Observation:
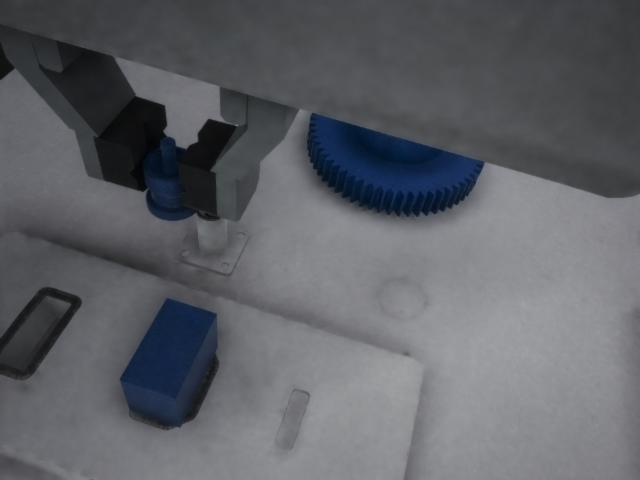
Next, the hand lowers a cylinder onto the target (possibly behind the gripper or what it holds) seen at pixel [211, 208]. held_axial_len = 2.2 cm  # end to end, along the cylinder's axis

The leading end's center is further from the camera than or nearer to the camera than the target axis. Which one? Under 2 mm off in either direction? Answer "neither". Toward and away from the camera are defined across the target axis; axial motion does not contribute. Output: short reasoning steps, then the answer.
Leading end at (174, 202), target at (211, 208)
Gap along the axis ≈ 0.1 mm
Pushed straight on, it lands at (174, 203)
Its miss has a component of 7.5 px further from the camera
Scale that way ≈ 2.68 px/mm
Offset = 7.5 / 2.68 = 2.8 mm
Answer: further

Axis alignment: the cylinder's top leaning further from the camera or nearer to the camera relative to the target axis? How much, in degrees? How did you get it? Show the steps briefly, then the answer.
If it were straight, the cylinder would be seen about 43° from end-on
It's seen about 43° from end-on
Its top leans 43 - 43 = 0°
Answer: 0°

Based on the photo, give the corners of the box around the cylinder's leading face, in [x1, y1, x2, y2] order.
[147, 184, 201, 222]

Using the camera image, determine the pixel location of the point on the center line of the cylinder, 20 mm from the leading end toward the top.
(168, 147)

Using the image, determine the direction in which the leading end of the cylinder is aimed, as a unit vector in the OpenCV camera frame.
[-0.12, 0.63, 0.76]

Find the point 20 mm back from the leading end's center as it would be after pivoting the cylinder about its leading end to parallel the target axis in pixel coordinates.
(167, 146)

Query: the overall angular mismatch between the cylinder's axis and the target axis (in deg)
0°
